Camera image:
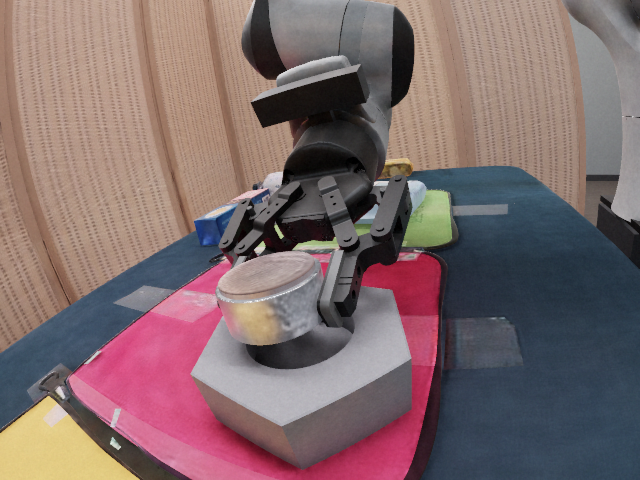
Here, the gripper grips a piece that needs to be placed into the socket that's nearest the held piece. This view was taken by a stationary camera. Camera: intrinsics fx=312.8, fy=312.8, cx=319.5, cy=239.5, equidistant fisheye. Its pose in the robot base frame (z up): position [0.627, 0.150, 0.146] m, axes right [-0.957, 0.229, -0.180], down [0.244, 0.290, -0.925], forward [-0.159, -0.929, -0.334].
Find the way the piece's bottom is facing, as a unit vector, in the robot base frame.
[-0.02, 0.06, -1.00]
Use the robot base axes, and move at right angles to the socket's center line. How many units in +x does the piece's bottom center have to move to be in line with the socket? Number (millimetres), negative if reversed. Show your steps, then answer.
Move right ≈ 8.6 mm, along [-1.00, 0.00, 0.00]
Move away from the camera ≈ -3.7 mm, along [0.00, -1.00, 0.00]
x: 8.6 × -1.0 + -3.7 × 0.0 = -8.6 mm
=> -8.6
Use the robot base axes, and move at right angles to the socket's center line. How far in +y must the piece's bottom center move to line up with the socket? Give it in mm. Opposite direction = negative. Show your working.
Move right ≈ 8.6 mm, along [-1.00, 0.00, 0.00]
Move away from the camera ≈ -3.7 mm, along [0.00, -1.00, 0.00]
y: 8.6 × 0.0 + -3.7 × -1.0 = 3.7 mm
=> +3.7
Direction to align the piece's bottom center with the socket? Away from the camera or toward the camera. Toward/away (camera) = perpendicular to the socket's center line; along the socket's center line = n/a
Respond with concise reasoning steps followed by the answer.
Bottom at (278, 314), socket at (299, 331)
Gap along the axis ≈ 11.7 mm
Pushed straight in, it lands at (283, 331)
Its miss has a component of 3.6 px away from the camera
Scale that way ≈ 0.98 px/mm
Offset = 3.6 / 0.98 = 3.7 mm
=> Toward
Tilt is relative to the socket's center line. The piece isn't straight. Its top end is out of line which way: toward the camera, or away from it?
away
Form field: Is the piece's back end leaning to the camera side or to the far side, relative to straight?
The back end leans 4° to the far side.
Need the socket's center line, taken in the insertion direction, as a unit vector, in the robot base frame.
[0.00, 0.00, -1.00]
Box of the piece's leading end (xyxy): [229, 290, 330, 346]
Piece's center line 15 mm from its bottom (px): (271, 291)
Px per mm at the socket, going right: 1.8
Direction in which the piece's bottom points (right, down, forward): [0.21, 0.94, 0.28]
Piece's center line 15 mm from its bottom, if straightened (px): (272, 291)
